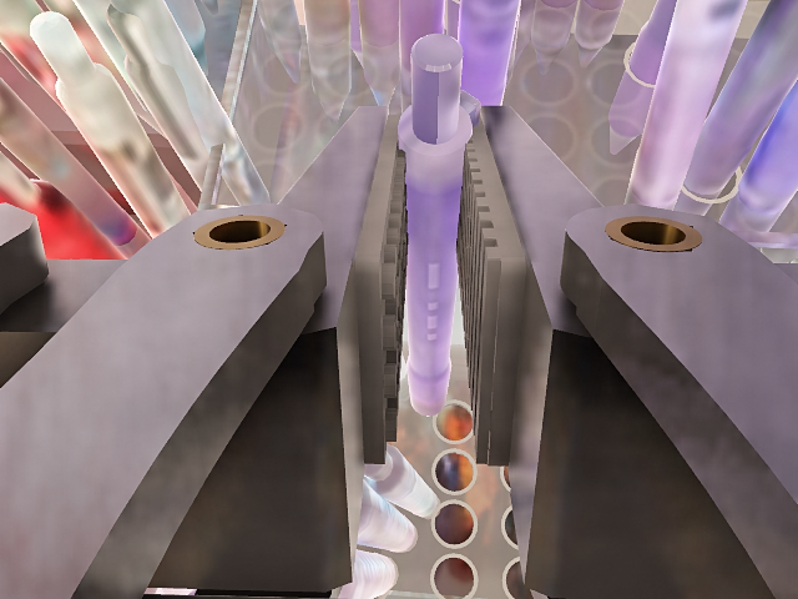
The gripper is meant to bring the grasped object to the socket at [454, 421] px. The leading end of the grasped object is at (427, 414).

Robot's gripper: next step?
Tilt the grasped object's top 6° down in the image, pivoting on its lower end. Move the grasped object 8 mm right and 2 mm down in the image. Then push it straight in.
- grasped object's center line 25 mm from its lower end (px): (428, 388)
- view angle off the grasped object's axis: 16°
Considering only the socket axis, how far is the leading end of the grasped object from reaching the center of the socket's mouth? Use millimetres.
Can't tell exactly from nearly end-on: probably 0 to 5 mm. A look from the side would settle it.
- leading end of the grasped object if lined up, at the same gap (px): (454, 421)
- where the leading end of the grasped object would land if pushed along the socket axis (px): (427, 414)
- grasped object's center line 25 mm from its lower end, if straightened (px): (427, 398)
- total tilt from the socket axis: 6°
